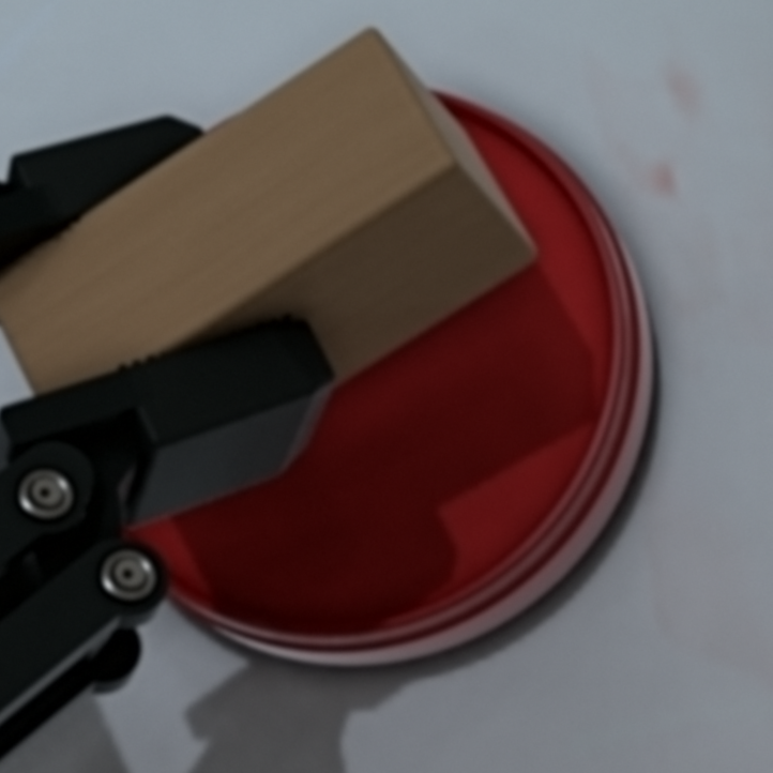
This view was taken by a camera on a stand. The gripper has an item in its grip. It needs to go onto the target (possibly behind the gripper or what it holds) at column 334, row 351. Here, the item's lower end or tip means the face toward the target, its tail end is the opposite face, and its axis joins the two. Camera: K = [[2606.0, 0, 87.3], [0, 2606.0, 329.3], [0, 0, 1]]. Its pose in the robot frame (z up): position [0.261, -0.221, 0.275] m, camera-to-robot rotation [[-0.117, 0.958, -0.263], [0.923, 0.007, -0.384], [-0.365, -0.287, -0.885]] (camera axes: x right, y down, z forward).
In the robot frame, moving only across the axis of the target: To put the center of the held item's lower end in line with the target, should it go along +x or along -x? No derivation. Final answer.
-x
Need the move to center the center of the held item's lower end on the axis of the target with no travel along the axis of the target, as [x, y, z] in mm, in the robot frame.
[-1.5, -3.8, 0.0]
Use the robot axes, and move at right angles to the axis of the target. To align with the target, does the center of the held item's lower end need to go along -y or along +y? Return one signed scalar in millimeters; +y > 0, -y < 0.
-3.8
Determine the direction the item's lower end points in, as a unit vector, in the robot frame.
[-0.03, 0.04, -1.00]
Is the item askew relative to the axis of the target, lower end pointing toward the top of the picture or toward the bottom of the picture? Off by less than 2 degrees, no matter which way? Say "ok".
ok
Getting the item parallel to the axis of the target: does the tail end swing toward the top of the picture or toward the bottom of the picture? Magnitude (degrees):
1.2 degrees up
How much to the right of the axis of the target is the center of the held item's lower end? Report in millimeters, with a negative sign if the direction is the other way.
3.6
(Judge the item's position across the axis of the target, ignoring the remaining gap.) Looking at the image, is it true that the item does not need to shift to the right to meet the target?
Yes
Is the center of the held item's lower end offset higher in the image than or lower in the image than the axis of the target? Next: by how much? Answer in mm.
2.0 mm lower
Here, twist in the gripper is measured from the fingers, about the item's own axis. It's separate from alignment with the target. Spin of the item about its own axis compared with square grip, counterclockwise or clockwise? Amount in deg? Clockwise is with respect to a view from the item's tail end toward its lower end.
0.8 degrees counterclockwise
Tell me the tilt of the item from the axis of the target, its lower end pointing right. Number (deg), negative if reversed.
2.5
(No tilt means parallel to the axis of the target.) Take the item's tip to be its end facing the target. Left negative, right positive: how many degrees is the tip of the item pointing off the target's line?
2.5°
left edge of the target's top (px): (64, 382)
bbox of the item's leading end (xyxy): [100, 126, 543, 495]
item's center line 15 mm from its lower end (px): (263, 270)
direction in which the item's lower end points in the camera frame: [0.41, 0.26, 0.88]
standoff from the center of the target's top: 19.7 mm
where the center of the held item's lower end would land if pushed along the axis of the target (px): (367, 365)
